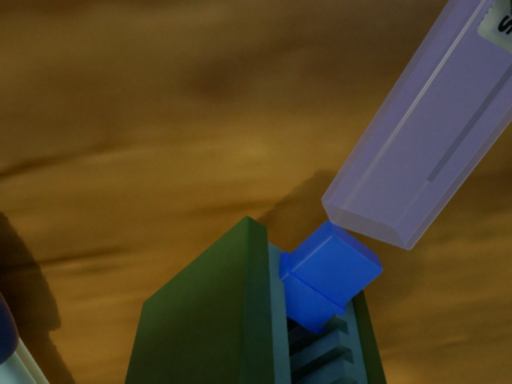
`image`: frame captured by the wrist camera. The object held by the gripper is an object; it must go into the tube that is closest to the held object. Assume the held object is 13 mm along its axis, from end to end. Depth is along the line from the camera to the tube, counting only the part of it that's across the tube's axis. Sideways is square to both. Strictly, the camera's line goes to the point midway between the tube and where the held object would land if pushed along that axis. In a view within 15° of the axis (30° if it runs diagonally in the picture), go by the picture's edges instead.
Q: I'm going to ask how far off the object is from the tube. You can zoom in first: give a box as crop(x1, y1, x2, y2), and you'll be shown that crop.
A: crop(240, 144, 480, 384)
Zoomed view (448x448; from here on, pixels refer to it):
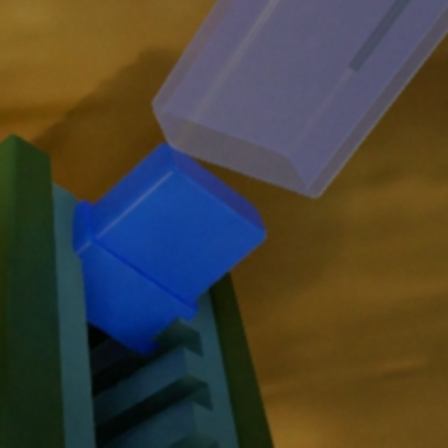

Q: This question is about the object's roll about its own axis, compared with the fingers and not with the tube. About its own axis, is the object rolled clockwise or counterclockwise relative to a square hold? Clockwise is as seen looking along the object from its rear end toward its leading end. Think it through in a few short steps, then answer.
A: Across its leading end, its midline runs from [167, 150] to [265, 223]
Square in the fingers, that would run from [169, 154] to [263, 218]
So it's rolled about 7° counterclockwise
So: Counterclockwise

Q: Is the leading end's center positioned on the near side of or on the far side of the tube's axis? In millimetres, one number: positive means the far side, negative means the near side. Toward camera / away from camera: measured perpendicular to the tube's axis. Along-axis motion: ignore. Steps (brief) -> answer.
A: Leading end at [217, 187], tube at [234, 151]
Gap along the axis ≈ 5.4 mm
Pushed straight in, it lands at [262, 125]
Its miss has a component of 37.4 px to the far side
Scale that way ≈ 5.94 px/mm
Offset = 37.4 / 5.94 = 6.3 mm
So: 6.3

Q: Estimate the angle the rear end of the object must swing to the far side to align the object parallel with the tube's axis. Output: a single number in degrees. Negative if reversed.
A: 7

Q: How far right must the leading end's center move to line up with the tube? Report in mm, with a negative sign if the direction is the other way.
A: -0.5

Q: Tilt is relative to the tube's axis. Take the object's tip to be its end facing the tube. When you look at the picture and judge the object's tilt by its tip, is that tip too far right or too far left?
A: The tip is too far right.

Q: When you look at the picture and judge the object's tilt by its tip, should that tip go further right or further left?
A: The tip should go further left.

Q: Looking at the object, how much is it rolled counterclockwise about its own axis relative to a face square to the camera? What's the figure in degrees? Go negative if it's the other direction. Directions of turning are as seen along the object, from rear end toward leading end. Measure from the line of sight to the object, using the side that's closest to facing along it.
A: -34

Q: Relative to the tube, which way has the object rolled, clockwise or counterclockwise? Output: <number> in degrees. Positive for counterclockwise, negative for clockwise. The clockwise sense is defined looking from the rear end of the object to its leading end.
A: 8

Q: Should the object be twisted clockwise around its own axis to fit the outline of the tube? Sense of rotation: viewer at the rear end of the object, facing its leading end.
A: Yes
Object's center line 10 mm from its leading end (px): [113, 279]
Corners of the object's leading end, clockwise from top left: [163, 135], [259, 208], [272, 239], [172, 165]
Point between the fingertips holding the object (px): [21, 291]
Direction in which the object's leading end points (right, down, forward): [0.65, -0.67, -0.35]
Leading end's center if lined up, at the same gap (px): [186, 218]
